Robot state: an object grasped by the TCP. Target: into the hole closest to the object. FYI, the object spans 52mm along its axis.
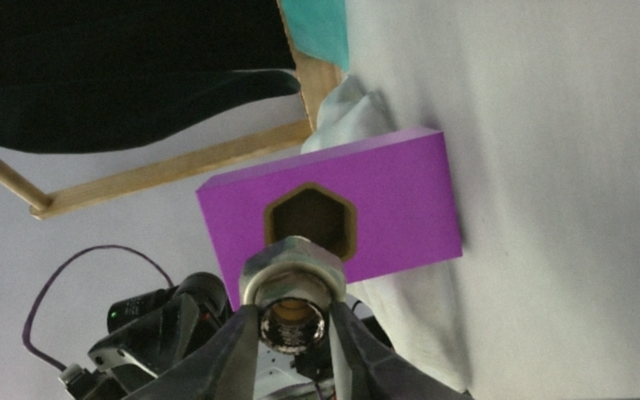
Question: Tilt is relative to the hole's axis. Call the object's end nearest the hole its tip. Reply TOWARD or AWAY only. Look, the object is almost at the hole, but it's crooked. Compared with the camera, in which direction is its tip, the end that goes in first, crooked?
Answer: TOWARD
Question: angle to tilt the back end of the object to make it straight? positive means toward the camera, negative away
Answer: +7.5°
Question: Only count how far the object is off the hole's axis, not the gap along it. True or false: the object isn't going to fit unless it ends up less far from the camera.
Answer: True
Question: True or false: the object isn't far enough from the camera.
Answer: False
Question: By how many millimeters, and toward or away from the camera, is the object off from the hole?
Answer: 1.1 mm away from the camera.
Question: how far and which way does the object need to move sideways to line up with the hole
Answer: 8.3 mm right
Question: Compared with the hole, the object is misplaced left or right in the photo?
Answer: Left
